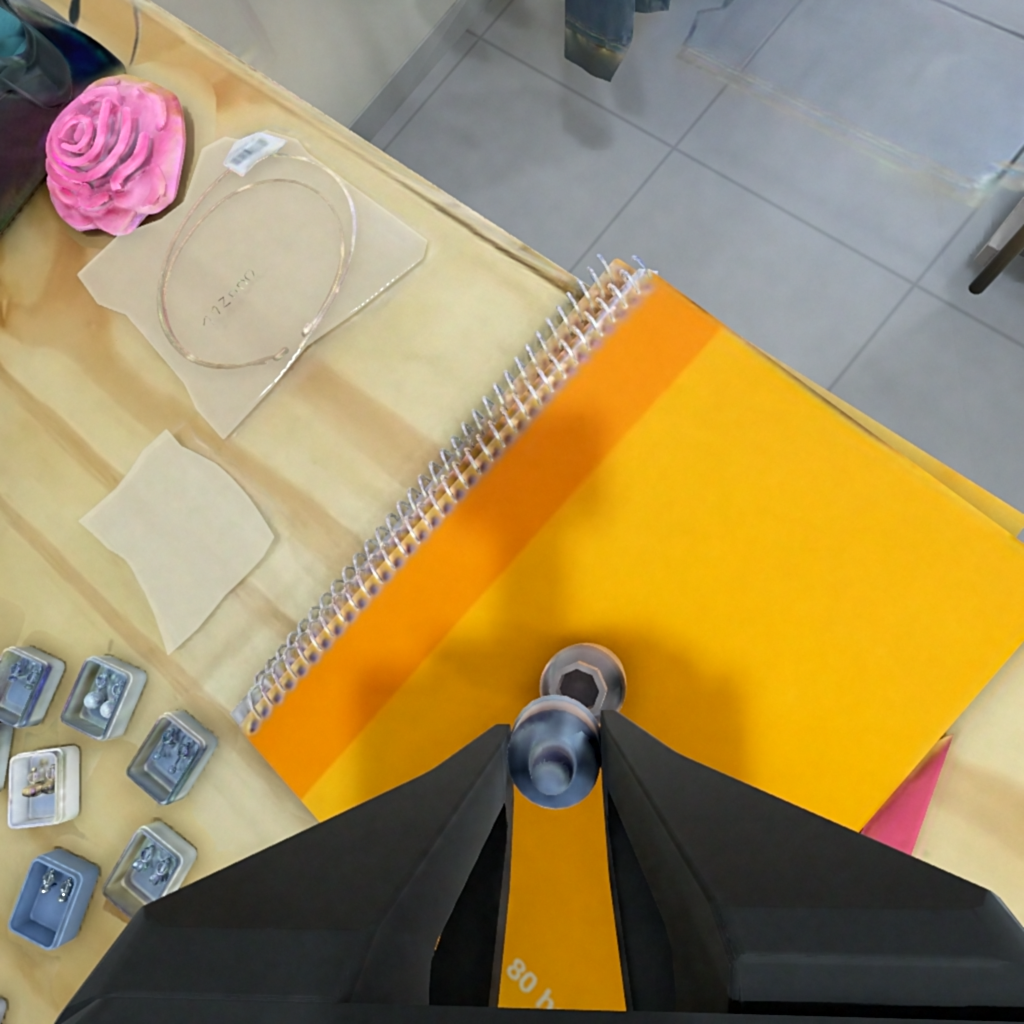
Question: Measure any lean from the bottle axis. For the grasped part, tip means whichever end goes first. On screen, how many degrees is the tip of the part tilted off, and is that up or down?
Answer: 4°, up
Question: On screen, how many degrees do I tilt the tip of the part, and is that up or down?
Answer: 4°, down
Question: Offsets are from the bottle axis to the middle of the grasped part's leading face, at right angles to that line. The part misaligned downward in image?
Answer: Yes
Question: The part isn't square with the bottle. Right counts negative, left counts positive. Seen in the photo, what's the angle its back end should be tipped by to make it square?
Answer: 5°
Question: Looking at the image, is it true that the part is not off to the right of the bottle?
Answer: Yes
